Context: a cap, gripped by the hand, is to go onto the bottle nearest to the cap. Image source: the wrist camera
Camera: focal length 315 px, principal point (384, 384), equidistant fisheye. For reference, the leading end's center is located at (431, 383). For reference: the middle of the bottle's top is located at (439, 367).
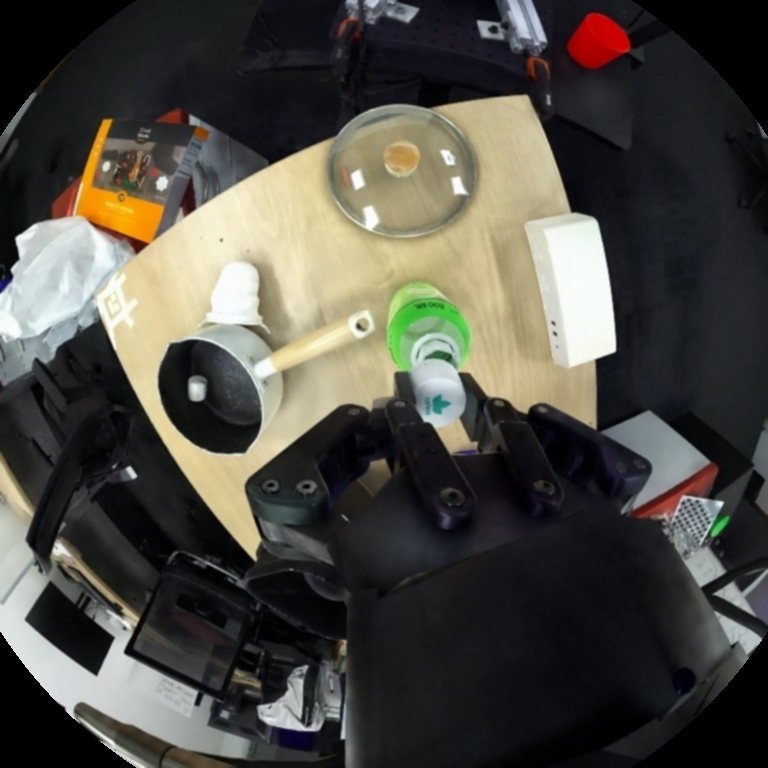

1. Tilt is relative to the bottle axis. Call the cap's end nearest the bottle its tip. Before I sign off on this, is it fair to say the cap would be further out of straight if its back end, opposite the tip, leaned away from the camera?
Yes

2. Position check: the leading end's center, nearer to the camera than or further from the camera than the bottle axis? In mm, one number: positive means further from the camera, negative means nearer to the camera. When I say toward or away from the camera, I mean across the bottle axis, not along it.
0.6

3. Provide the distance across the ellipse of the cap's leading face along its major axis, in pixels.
54

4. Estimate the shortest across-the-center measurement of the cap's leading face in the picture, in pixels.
46

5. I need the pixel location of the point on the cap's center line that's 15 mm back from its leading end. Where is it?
(436, 398)

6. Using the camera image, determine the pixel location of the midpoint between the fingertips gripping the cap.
(431, 388)

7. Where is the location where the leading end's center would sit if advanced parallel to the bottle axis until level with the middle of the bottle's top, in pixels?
(429, 371)

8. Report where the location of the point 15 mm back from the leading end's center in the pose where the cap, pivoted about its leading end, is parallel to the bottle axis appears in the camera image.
(434, 394)
